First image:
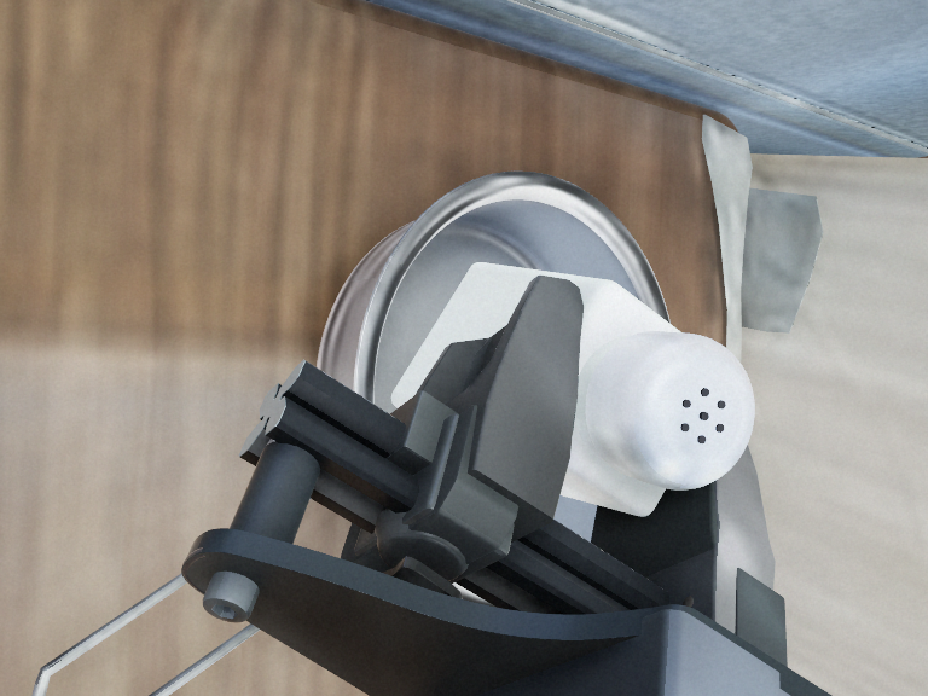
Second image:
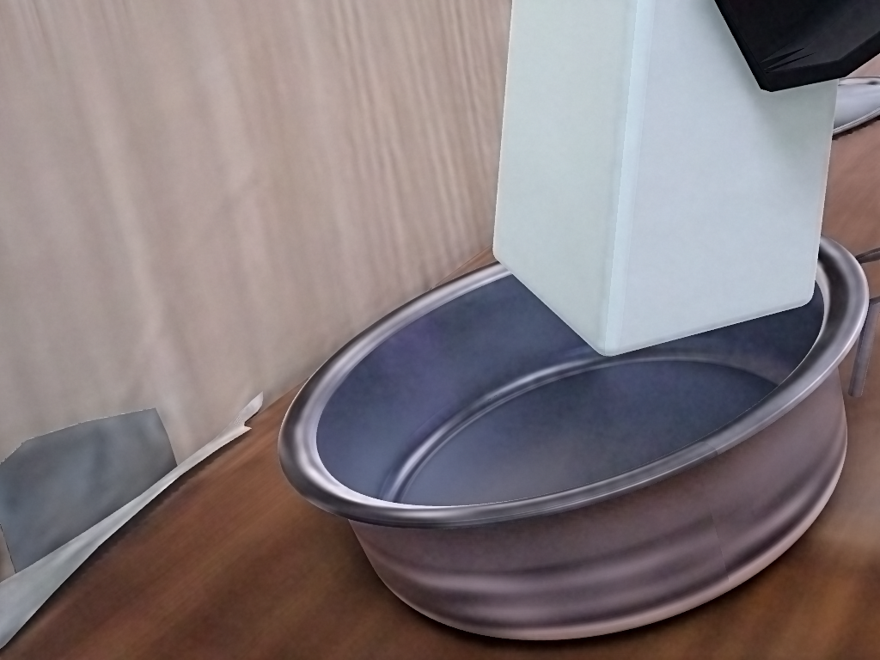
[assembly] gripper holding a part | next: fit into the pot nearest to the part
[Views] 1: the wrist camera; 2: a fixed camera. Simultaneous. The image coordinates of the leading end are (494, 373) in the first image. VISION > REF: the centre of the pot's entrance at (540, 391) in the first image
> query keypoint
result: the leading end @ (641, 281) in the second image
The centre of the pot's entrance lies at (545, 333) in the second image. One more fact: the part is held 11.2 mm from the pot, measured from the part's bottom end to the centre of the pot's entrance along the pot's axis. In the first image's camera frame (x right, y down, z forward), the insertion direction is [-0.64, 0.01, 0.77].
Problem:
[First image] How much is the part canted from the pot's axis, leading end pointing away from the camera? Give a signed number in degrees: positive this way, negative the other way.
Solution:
19

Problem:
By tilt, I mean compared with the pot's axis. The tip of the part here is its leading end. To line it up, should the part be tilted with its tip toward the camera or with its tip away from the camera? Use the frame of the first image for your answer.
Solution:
Tilt it 19° with its tip toward the camera.

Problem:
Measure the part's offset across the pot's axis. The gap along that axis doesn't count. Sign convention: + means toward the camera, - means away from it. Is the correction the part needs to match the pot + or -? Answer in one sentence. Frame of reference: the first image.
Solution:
The correction is -.

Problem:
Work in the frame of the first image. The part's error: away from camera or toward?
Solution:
Toward the camera.

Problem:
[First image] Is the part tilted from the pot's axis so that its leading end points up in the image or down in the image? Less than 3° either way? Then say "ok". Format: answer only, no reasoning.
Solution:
up
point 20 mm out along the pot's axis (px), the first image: (605, 393)
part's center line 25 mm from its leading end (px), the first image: (547, 383)
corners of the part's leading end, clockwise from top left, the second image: (488, 258), (669, 220), (817, 307), (602, 365)
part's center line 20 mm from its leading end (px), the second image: (654, 149)
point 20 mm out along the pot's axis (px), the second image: (510, 229)
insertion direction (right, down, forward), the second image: [0.34, 0.87, 0.35]
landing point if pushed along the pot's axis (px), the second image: (659, 347)
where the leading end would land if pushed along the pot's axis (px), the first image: (460, 372)
